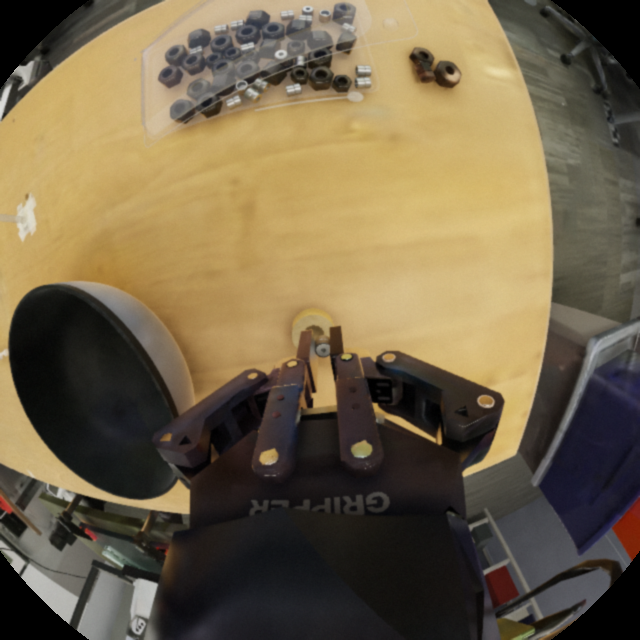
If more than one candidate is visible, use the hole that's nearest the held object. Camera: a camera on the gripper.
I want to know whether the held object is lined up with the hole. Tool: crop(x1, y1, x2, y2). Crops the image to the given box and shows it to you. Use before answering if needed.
crop(270, 270, 370, 370)
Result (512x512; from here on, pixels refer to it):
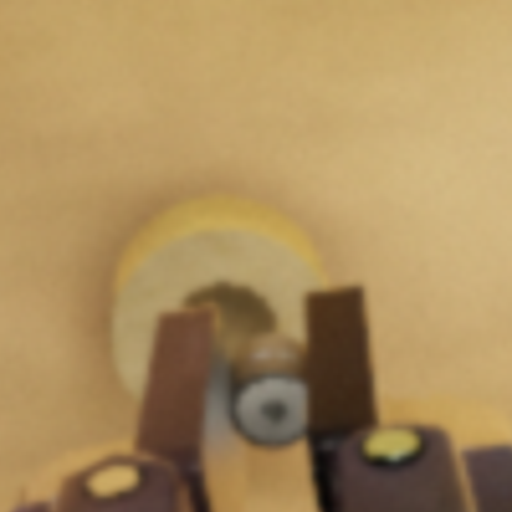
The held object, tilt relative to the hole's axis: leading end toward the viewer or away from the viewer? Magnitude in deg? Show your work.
Leading end at (272, 370)
10 mm back along its center line: (273, 410)
If it were straight, that would be at (278, 405)
The difference has a component of 5.0 px away from the viewer
At about 7.87 px/mm, that's 5.0 / 7.87 = 0.6 mm
Its back end leans asin(0.6 / 10) = 3° that way, so its leading end points toward the viewer
Final answer: toward, 3°
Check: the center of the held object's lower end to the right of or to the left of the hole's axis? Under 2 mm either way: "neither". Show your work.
Leading end at (272, 370), hole at (223, 336)
Gap along the axis ≈ 22.8 mm
Pushed straight in, it lands at (262, 304)
Its miss has a component of 42.0 px to the right
Scale that way ≈ 7.3 px/mm
Offset = 42.0 / 7.3 = 5.8 mm
Final answer: right
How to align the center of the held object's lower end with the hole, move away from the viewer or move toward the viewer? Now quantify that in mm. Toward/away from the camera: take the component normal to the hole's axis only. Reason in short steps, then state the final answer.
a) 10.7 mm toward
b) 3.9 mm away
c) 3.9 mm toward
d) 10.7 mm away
Leading end at (272, 370), hole at (223, 336)
Gap along the axis ≈ 22.8 mm
Pushed straight in, it lands at (262, 304)
Its miss has a component of 26.6 px toward the viewer
Scale that way ≈ 6.79 px/mm
Offset = 26.6 / 6.79 = 3.9 mm
Final answer: b
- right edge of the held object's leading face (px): (316, 366)
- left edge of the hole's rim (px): (168, 342)
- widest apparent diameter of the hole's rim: 111 px
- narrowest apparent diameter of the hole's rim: 102 px
